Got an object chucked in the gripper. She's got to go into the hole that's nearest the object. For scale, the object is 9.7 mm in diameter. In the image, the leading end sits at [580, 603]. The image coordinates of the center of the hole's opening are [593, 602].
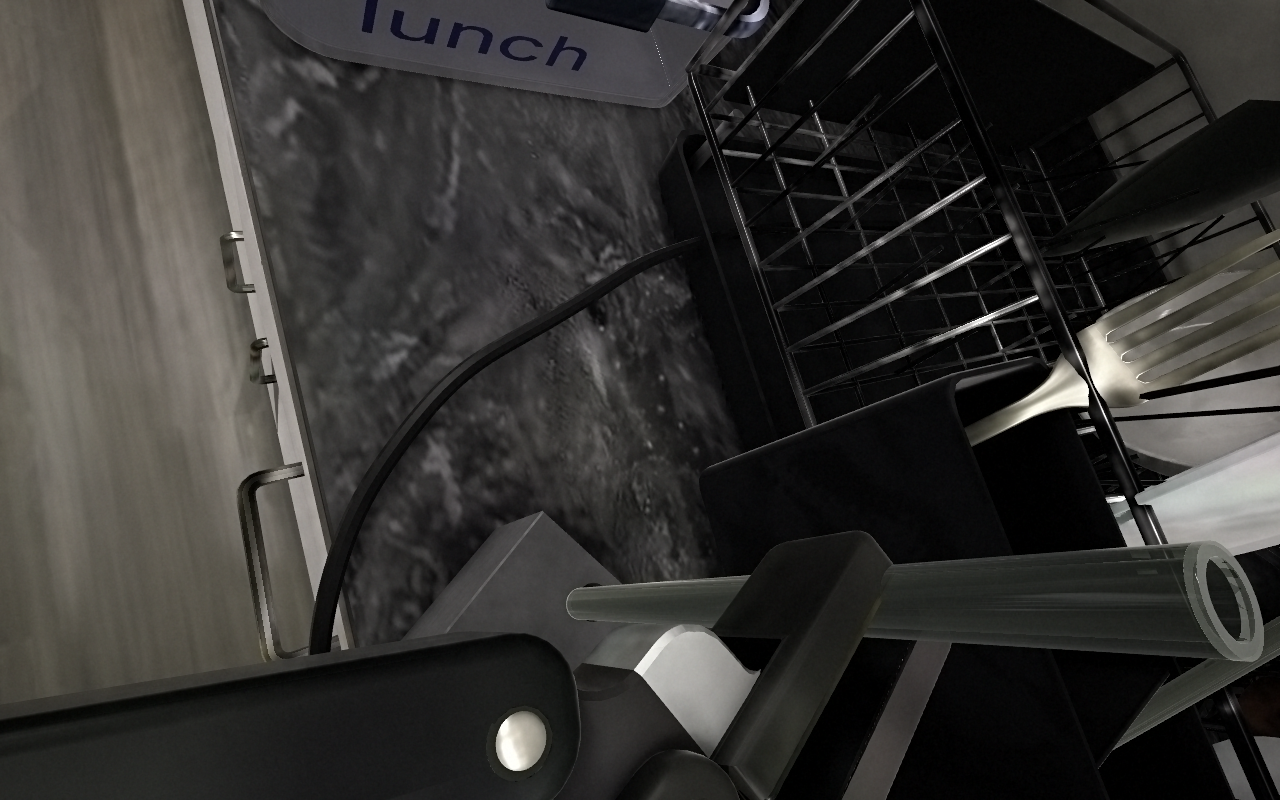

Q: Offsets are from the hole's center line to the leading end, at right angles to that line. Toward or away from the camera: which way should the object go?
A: Away from the camera
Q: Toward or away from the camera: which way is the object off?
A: Toward the camera
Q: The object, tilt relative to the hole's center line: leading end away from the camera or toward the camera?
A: Away
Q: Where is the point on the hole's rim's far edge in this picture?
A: [609, 602]
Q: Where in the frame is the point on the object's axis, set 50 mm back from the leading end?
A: [649, 603]
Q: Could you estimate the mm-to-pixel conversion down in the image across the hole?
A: 3.2
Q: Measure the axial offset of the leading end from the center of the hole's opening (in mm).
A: 2.2 mm
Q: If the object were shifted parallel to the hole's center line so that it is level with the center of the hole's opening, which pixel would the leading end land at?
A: [577, 603]
